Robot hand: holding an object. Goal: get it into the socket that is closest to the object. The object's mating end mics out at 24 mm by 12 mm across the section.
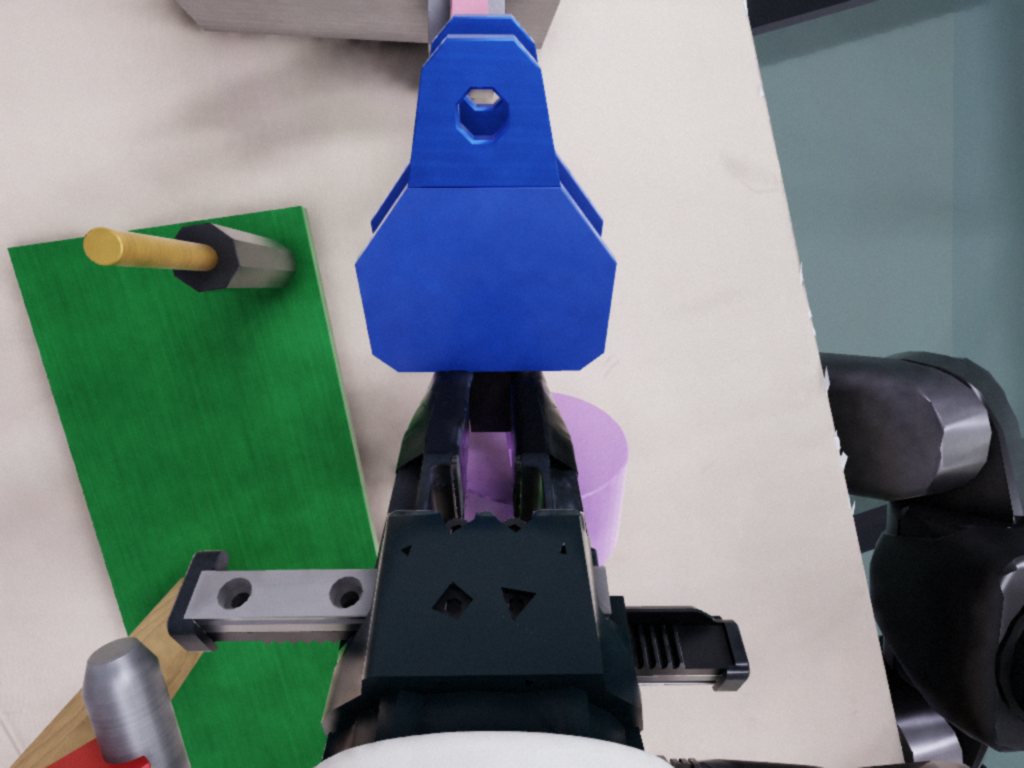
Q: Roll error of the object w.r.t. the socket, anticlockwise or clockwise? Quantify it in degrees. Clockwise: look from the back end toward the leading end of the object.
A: Clockwise, 5°

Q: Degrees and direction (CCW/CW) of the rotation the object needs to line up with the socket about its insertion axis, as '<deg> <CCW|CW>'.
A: 5 CCW

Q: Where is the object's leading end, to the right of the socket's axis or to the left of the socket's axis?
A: Left

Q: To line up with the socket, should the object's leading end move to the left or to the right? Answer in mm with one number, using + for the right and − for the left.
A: 12.5

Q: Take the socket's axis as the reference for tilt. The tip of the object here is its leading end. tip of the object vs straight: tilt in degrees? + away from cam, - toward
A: +11°

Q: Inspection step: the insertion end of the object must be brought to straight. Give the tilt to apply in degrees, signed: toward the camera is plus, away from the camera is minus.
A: 11°

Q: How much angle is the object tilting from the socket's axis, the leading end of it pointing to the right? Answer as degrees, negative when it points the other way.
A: 0
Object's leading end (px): [491, 404]
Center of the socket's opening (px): [530, 438]
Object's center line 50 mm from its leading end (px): [487, 260]
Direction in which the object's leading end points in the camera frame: [-0.01, 0.75, 0.66]
